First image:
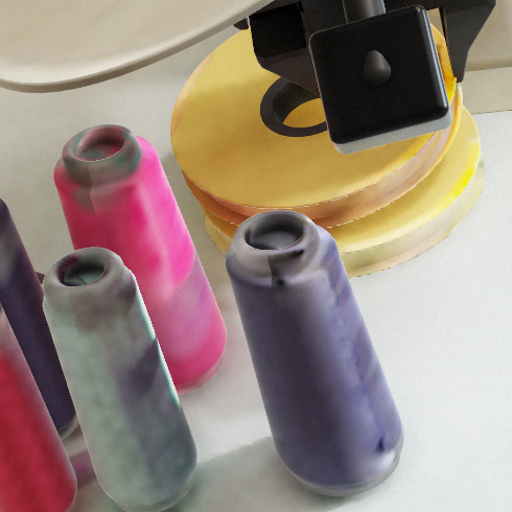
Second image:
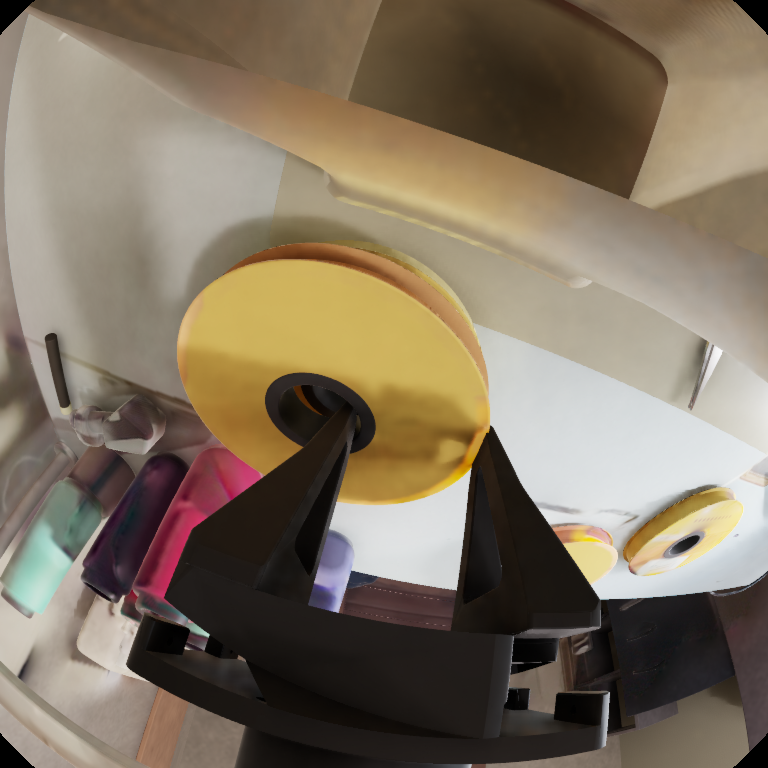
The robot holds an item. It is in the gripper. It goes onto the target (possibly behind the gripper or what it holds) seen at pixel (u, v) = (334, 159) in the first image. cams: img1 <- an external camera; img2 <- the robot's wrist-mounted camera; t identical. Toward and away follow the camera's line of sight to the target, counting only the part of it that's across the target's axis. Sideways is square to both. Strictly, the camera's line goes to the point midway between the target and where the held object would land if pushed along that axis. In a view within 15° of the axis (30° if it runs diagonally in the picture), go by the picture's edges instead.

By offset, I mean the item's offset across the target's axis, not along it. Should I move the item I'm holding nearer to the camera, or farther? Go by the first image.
I should move it nearer.

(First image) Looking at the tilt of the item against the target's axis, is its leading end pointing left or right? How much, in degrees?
right, 4 deg

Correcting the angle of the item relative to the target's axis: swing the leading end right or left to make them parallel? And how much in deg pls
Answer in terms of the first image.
left, 4 deg

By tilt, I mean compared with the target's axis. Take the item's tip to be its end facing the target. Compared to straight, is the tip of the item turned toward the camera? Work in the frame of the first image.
No
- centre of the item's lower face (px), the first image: (318, 125)
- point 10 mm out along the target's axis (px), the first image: (329, 140)
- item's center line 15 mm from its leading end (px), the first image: (309, 100)
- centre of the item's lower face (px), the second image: (330, 390)
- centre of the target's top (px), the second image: (345, 386)
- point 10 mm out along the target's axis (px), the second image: (340, 400)
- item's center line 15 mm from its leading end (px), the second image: (319, 418)
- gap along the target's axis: 14.0 mm
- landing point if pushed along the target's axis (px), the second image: (337, 372)
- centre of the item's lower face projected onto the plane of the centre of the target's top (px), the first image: (324, 151)

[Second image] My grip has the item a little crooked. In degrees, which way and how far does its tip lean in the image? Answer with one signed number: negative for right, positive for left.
-2°

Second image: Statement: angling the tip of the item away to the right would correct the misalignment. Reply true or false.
false
